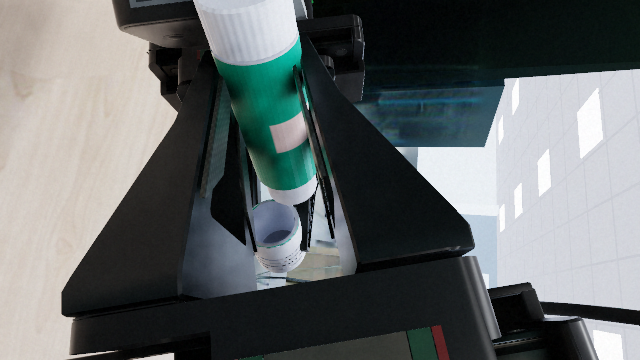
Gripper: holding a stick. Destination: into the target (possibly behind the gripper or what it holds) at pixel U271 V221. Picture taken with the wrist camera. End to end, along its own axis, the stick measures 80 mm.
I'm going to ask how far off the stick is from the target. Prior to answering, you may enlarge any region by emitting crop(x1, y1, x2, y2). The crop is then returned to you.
crop(140, 10, 420, 290)
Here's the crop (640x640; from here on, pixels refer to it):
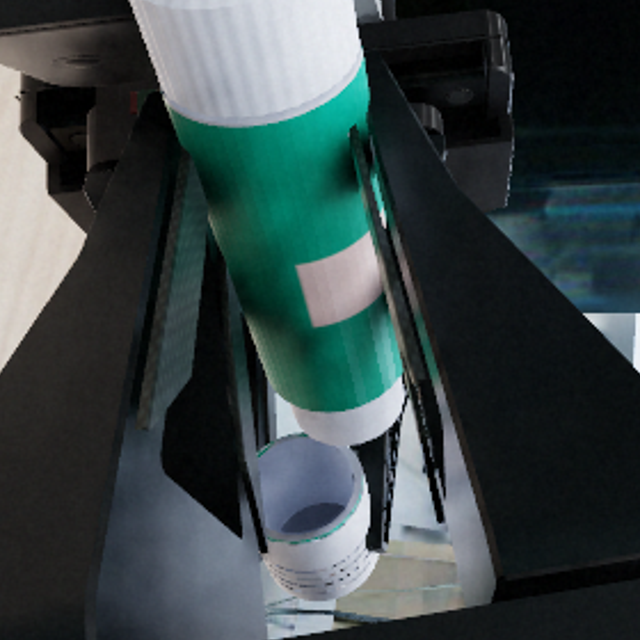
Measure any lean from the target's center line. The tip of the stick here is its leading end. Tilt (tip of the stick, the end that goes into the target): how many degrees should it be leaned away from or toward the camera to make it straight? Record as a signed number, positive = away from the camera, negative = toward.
2°
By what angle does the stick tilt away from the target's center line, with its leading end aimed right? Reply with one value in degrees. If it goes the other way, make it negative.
1
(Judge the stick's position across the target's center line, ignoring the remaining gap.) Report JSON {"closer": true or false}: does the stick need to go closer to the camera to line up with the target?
{"closer": true}
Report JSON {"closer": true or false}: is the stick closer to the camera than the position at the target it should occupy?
{"closer": false}
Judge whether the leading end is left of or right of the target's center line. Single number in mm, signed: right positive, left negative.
13.0
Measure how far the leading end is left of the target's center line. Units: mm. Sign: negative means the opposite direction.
-13.0
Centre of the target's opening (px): [300, 484]
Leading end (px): [348, 399]
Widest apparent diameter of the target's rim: 112 px
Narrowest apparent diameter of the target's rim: 93 px
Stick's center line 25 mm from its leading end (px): [323, 302]
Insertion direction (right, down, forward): [0.08, 0.58, 0.81]
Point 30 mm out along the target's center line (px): [267, 394]
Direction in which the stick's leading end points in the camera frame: [0.10, 0.61, 0.79]
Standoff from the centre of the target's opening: 19.8 mm
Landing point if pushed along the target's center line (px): [362, 457]
